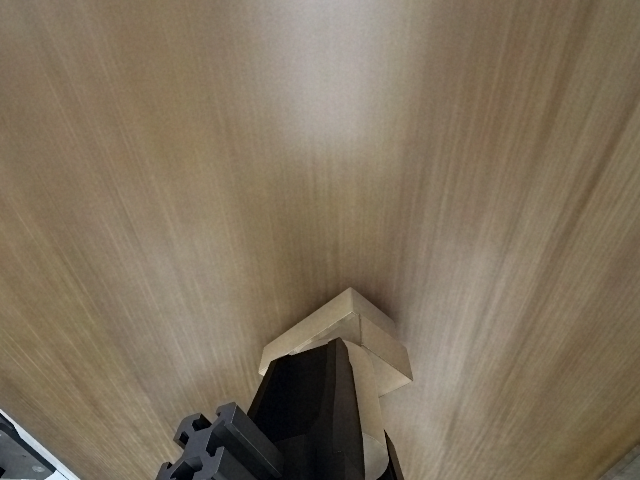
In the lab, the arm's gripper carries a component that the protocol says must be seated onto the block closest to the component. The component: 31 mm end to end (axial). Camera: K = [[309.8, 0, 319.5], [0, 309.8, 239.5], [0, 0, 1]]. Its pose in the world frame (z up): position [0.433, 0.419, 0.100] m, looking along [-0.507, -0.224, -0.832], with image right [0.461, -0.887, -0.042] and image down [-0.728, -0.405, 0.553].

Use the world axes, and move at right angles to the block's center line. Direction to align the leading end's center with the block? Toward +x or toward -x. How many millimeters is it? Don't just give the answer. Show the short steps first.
Move to the right ≈ -0.4 mm, along [0.48, -0.88, 0.00]
Move away from the viewer ≈ 21.9 mm, along [-0.88, -0.48, 0.00]
x: -0.4 × 0.48 + 21.9 × -0.88 = -19.5 mm
Final answer: 19.5 mm -x

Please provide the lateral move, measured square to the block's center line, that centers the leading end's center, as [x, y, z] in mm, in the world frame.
[-19.4, -10.0, 0.0]

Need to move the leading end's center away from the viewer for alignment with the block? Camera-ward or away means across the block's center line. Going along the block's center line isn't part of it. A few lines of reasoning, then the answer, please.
Leading end at [333, 367], block at [331, 394]
Gap along the axis ≈ 2.7 mm
Pushed straight on, it lands at [333, 361]
Its miss has a component of 33.2 px toward the viewer
Scale that way ≈ 1.52 px/mm
Offset = 33.2 / 1.52 = 21.8 mm
Final answer: Yes

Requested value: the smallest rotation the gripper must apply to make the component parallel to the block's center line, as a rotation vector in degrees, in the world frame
[2, -7, 0]

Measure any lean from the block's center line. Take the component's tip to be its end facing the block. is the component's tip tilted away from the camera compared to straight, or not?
yes

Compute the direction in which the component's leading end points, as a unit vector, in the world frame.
[-0.12, -0.04, -0.99]

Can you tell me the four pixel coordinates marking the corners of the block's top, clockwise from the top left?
[257, 406], [362, 344], [415, 381], [308, 432]

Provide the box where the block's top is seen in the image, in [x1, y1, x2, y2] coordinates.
[257, 344, 415, 432]

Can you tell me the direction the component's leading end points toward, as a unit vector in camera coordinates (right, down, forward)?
[0.02, -0.45, 0.89]
